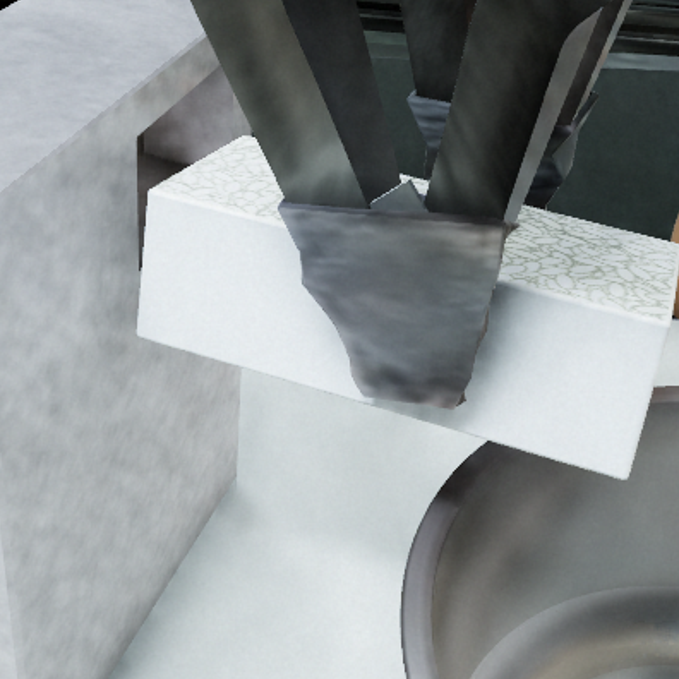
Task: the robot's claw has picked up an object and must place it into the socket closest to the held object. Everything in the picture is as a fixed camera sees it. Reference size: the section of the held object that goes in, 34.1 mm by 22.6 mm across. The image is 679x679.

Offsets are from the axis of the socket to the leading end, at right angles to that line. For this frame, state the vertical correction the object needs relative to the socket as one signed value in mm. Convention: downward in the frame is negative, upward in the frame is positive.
+10.6 mm
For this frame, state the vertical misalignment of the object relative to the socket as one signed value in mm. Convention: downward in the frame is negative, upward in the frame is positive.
-10.6 mm
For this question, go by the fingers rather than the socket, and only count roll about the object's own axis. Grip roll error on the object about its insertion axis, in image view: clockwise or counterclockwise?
clockwise
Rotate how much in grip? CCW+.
+3°
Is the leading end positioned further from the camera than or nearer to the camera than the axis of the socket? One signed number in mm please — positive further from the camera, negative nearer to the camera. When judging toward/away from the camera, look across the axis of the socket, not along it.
-9.5
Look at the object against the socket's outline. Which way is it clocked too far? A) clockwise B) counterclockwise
A
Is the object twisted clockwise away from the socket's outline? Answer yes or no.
Yes
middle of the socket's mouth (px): [188, 158]
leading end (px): [192, 229]
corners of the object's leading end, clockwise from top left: [146, 188], [243, 133], [228, 262], [134, 337]
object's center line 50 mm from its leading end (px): [512, 313]
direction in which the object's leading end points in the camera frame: [-0.94, -0.25, 0.24]
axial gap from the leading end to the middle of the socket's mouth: 7.2 mm
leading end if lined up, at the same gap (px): [229, 168]
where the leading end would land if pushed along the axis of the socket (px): [149, 218]
